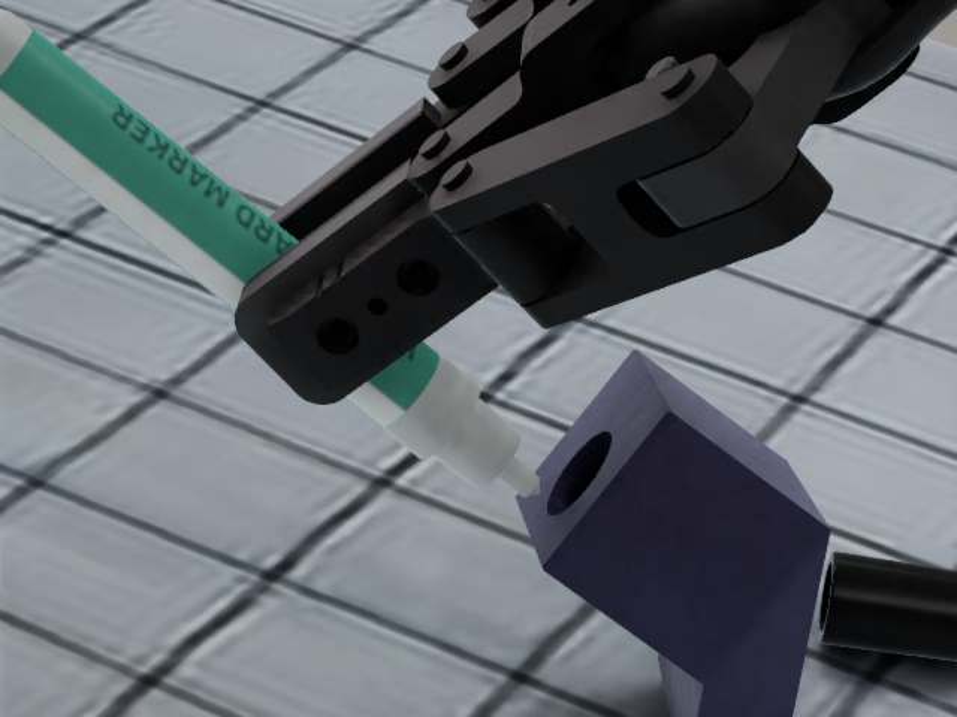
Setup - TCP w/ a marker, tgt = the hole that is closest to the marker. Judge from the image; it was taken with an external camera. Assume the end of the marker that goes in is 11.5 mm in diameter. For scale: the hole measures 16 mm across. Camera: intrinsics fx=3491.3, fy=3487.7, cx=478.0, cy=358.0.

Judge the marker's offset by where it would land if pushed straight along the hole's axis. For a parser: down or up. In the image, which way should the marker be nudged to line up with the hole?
up
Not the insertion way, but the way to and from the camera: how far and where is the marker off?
2.9 mm too far from the camera
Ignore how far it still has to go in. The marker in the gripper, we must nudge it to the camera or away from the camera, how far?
To the camera, 2.9 mm.
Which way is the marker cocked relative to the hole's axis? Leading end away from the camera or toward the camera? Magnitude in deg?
away, 1 degree
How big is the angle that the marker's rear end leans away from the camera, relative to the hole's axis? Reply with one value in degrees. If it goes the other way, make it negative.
-1
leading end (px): (540, 494)
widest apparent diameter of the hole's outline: 102 px
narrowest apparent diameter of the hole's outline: 30 px
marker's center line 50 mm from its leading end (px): (298, 301)
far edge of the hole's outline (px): (567, 465)
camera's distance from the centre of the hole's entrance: 54.9 cm
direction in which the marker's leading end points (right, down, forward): [0.75, 0.60, 0.27]
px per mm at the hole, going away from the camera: 1.9
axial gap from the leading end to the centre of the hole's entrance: 2.3 mm
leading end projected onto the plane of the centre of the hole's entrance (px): (551, 502)
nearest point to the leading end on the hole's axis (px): (567, 465)
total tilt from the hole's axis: 3 degrees
